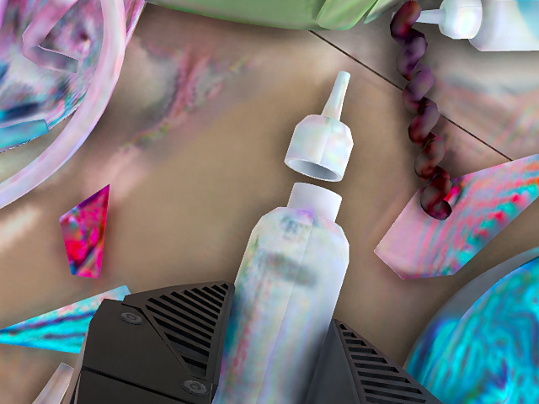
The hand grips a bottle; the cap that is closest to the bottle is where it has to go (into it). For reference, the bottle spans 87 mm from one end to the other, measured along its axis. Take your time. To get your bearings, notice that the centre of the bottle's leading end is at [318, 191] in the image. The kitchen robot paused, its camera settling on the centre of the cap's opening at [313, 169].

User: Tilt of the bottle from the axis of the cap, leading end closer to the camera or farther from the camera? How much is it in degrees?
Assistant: 2 degrees closer
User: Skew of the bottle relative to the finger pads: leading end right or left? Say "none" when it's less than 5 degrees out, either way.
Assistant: none
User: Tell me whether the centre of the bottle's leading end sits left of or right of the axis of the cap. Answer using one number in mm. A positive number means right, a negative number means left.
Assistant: +3.6
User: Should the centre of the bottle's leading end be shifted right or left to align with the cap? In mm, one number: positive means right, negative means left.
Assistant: -3.6
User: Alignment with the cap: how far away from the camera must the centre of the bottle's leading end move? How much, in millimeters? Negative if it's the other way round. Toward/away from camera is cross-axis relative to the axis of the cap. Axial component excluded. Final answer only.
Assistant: +7.4
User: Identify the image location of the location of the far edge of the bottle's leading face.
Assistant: [316, 195]
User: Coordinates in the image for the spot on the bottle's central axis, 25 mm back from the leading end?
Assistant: [293, 268]
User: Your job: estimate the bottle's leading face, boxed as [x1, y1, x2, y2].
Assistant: [294, 182, 341, 200]
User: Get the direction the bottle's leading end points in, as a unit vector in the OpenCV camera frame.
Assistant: [0.31, -0.94, 0.15]
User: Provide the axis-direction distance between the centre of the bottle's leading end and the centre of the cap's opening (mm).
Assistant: 8.0
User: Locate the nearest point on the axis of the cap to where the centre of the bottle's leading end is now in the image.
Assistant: [305, 192]
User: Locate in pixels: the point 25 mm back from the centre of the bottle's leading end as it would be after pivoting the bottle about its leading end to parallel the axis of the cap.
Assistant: [293, 267]
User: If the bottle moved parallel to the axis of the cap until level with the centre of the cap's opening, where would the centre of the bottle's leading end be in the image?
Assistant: [325, 167]
